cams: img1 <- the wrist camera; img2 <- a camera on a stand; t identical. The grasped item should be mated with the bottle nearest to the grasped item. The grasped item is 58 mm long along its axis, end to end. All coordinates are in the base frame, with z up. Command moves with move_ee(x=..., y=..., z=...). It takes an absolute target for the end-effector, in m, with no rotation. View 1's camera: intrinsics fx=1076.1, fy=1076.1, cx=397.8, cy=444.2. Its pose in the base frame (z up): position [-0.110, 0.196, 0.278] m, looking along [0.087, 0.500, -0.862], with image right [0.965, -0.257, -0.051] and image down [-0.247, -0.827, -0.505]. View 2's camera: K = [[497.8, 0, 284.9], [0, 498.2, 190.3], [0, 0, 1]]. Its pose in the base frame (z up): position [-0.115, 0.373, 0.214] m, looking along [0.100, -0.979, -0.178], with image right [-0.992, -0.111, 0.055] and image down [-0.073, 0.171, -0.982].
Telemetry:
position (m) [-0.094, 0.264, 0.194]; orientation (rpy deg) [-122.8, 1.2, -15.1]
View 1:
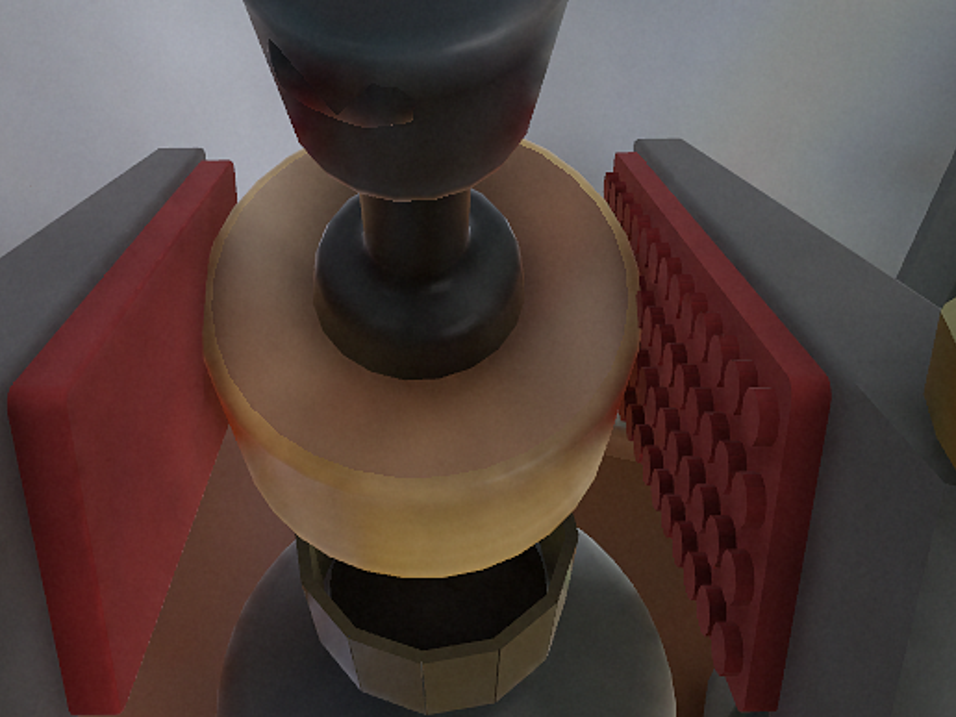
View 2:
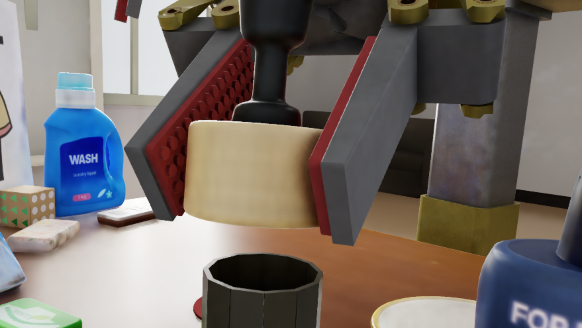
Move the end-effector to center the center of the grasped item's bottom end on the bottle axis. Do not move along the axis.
move_ee(x=-0.095, y=0.258, z=0.194)
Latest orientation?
[-122.8, 1.2, -15.1]
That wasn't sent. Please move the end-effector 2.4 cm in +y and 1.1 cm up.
move_ee(x=-0.094, y=0.288, z=0.205)
